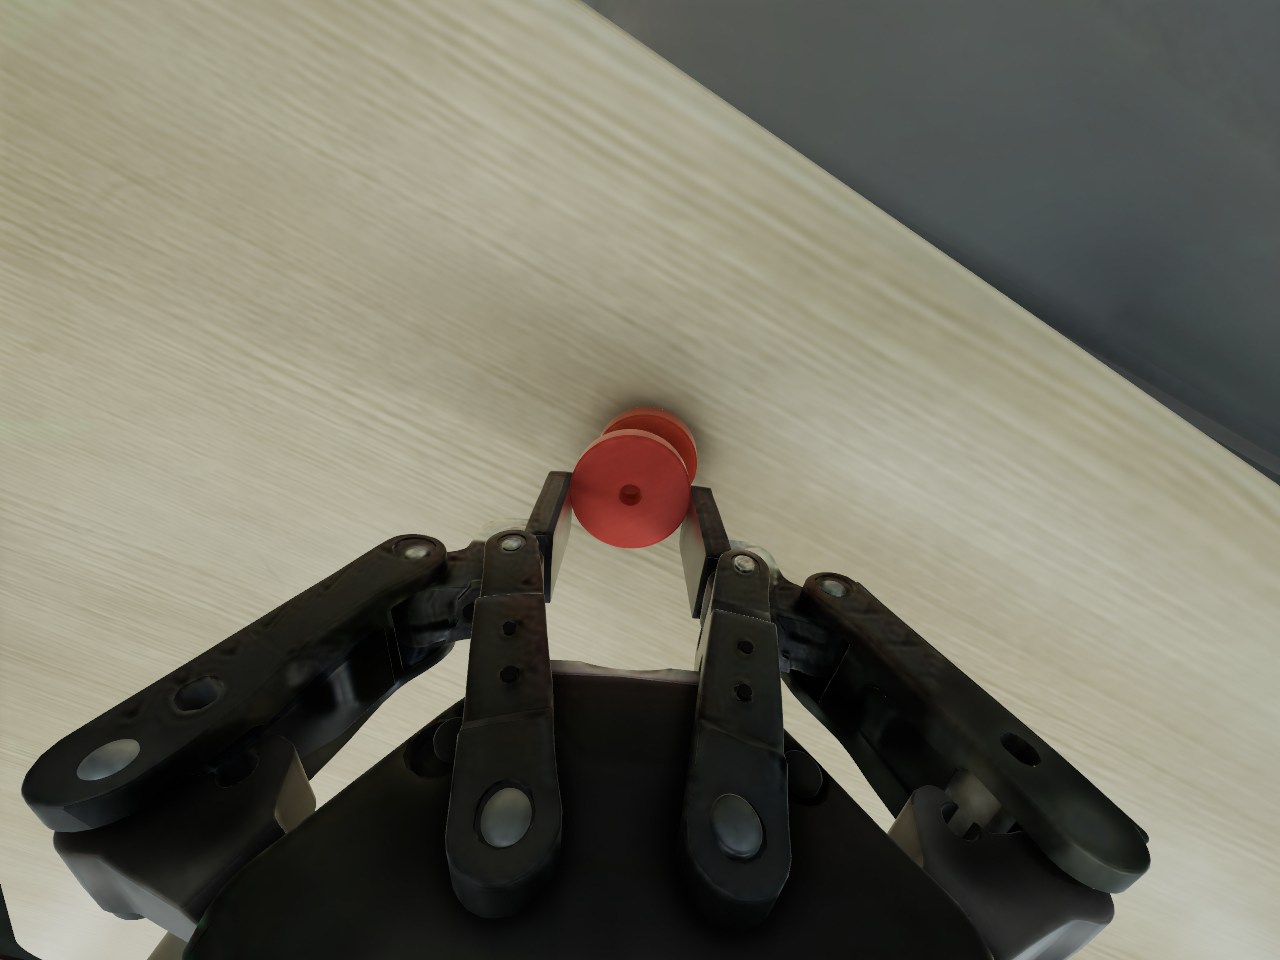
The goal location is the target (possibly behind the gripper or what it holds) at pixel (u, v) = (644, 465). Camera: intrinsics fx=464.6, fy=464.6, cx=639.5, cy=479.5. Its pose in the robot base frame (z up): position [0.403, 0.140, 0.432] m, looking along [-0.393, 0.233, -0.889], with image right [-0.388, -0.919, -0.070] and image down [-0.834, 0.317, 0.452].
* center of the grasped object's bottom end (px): (630, 484)
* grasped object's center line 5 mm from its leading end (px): (630, 489)
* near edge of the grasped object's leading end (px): (639, 428)
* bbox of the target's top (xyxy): [593, 415, 697, 510]
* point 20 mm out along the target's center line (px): (641, 492)
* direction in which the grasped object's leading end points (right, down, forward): [0.00, -0.31, 0.95]
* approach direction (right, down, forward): [0.07, -0.45, 0.89]
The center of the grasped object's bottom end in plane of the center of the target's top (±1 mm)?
no
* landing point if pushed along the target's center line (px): (634, 463)
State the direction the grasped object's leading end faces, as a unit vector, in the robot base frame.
[-0.11, 0.12, -0.99]
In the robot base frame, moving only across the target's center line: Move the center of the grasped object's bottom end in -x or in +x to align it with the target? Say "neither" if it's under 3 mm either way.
neither
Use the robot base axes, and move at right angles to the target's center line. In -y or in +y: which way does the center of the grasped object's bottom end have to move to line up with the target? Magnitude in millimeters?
-y, 3.1 mm
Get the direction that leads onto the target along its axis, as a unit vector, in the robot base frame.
[0.00, 0.00, -1.00]
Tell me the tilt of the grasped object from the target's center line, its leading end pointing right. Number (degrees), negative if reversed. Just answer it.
-3
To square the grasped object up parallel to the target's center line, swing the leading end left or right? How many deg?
right, 3°
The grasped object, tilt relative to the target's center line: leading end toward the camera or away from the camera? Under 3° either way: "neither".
away
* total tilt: 9°
